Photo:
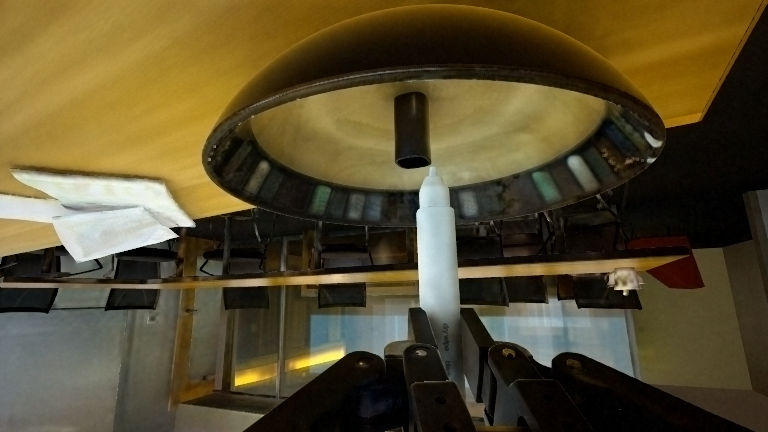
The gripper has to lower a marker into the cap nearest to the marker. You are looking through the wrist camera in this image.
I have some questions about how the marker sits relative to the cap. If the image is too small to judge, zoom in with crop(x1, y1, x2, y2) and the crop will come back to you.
crop(370, 90, 510, 230)
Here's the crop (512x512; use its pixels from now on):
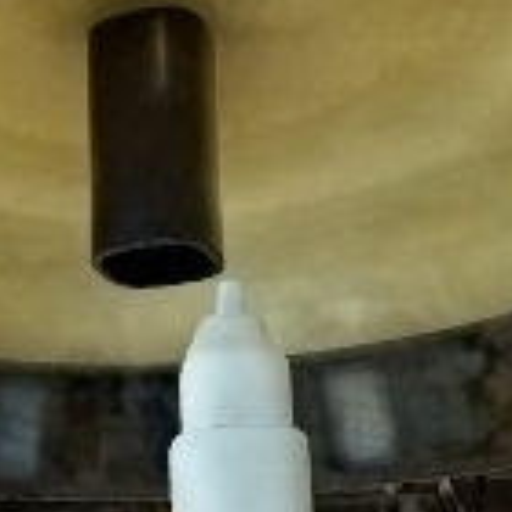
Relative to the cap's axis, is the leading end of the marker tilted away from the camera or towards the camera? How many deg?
Away, 7 degrees
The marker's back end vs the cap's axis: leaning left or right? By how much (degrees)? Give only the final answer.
0 degrees
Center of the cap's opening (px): (158, 265)
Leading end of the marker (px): (229, 281)
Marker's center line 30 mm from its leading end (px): (239, 483)
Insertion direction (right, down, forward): [-0.02, -0.98, 0.21]
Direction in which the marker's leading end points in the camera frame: [0.00, -0.94, 0.34]
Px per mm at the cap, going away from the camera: 2.5
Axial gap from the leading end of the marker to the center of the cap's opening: 0.0025 m
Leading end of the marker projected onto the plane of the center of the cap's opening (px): (228, 264)
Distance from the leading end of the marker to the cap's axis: 0.0099 m
